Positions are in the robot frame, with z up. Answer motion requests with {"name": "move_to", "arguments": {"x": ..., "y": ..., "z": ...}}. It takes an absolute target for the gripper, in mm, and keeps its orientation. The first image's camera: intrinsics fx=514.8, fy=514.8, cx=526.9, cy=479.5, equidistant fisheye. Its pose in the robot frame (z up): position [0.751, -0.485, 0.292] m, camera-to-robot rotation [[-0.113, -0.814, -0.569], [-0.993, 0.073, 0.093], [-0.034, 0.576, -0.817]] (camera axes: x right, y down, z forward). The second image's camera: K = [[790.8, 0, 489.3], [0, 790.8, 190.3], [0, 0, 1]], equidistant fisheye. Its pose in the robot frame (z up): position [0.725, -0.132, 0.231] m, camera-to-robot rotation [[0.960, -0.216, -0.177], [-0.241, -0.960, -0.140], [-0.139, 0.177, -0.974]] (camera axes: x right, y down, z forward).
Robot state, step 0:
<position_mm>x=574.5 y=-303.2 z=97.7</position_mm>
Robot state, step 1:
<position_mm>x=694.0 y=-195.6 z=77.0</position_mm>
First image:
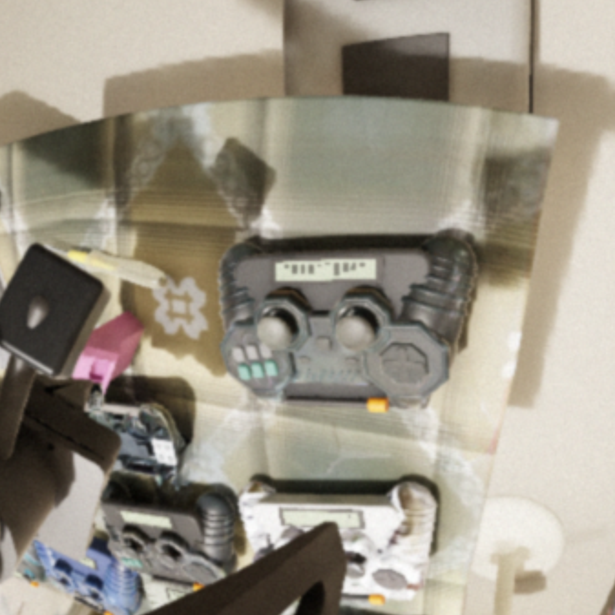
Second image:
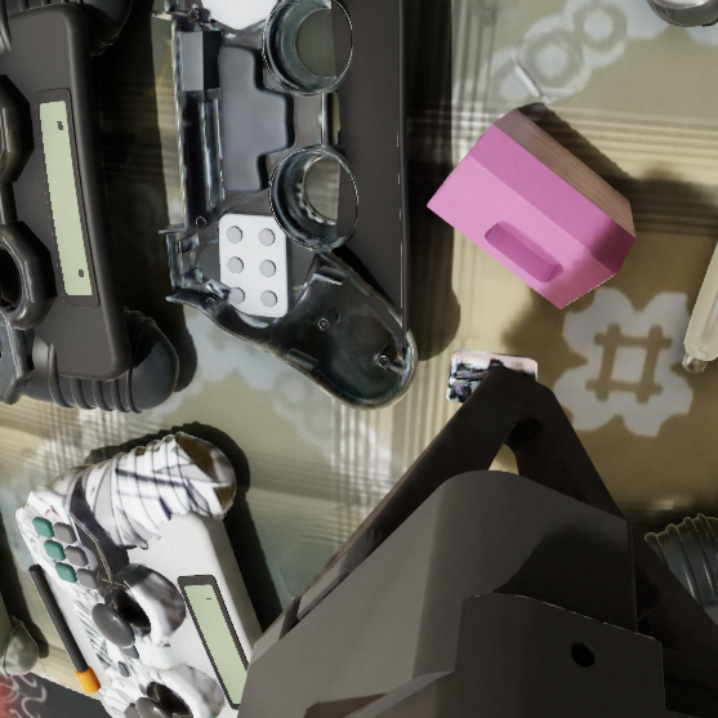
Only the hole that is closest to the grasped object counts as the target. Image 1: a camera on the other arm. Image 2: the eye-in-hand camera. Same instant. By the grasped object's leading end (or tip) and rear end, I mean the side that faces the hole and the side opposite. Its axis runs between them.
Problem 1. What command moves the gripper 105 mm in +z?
{"name": "move_to", "arguments": {"x": 694.0, "y": -195.6, "z": 182.0}}
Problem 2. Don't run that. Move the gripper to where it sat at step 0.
{"name": "move_to", "arguments": {"x": 574.5, "y": -303.2, "z": 97.7}}
